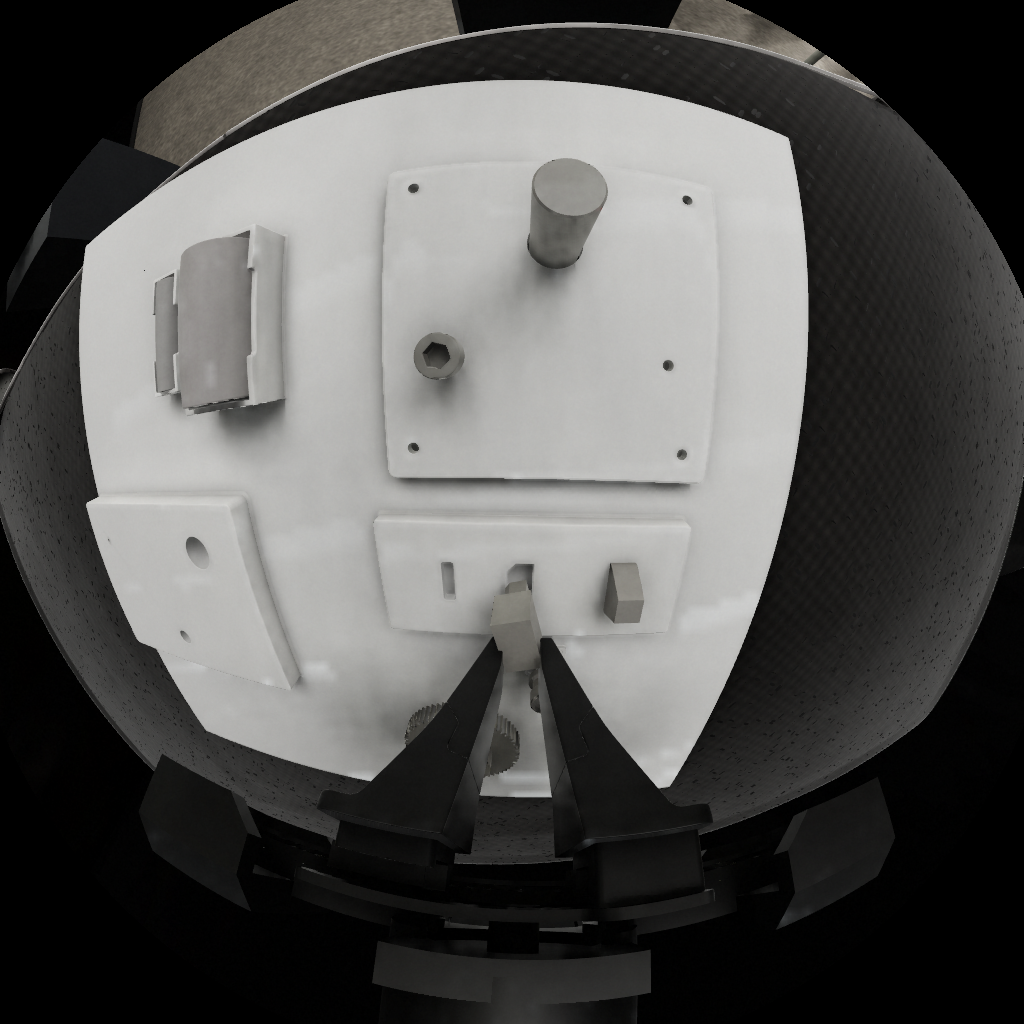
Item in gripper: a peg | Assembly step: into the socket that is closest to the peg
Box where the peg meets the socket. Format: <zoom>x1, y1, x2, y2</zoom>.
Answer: <zoom>460, 540, 590, 670</zoom>
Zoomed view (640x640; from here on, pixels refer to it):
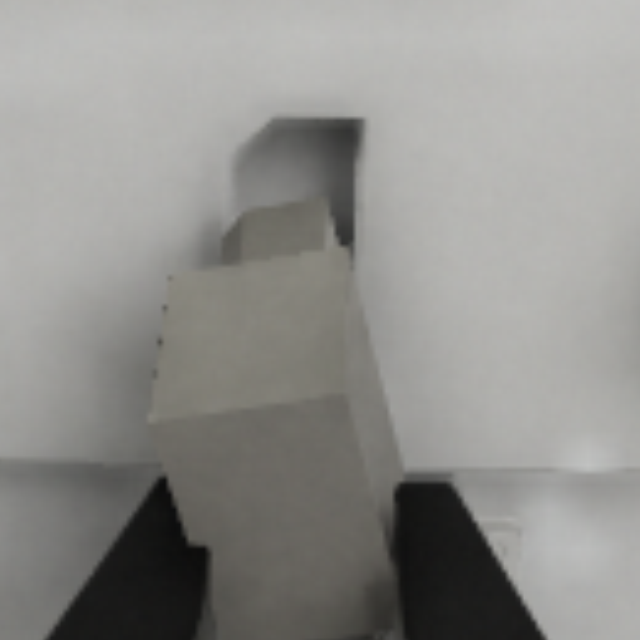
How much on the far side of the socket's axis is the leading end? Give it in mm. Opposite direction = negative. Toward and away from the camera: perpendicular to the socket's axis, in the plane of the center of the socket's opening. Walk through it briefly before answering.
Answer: Leading end at (295, 295), socket at (292, 226)
Gap along the axis ≈ 3.9 mm
Pushed straight in, it lands at (296, 267)
Its miss has a component of 40.7 px further from the camera
Scale that way ≈ 11.03 px/mm
Offset = 40.7 / 11.03 = 3.7 mm
Answer: 3.7
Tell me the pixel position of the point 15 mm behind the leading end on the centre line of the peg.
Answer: (289, 423)
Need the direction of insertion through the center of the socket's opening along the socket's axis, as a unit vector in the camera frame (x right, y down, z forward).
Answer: [0.03, -0.36, 0.93]
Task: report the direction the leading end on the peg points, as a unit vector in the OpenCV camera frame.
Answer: [0.05, -0.39, 0.92]
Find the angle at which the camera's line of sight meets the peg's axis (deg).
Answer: 36
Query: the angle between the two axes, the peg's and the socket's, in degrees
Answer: 2
